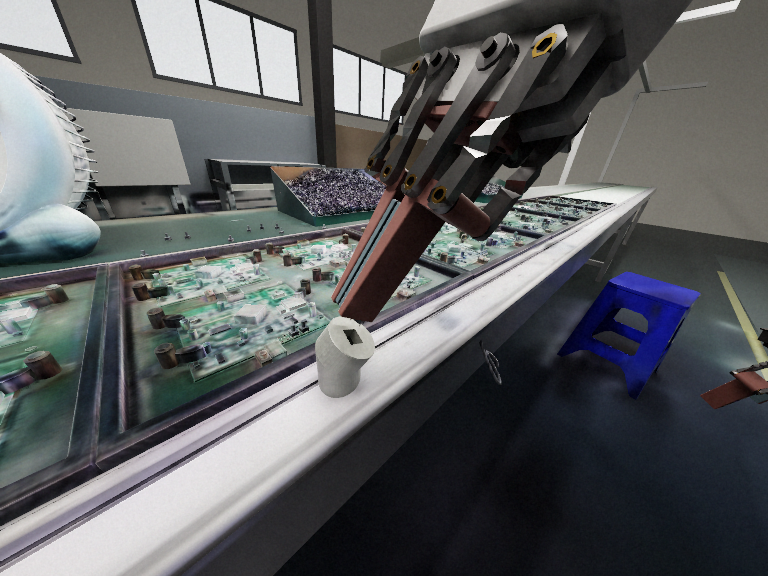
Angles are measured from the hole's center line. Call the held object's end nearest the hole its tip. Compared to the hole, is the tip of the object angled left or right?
Right.

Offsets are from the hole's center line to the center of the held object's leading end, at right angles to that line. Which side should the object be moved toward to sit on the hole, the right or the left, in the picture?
right

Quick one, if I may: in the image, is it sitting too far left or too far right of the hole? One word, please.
left

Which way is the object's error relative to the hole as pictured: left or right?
Left

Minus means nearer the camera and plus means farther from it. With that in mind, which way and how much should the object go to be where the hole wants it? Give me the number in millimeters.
-4.3 mm

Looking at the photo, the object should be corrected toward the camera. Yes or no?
Yes
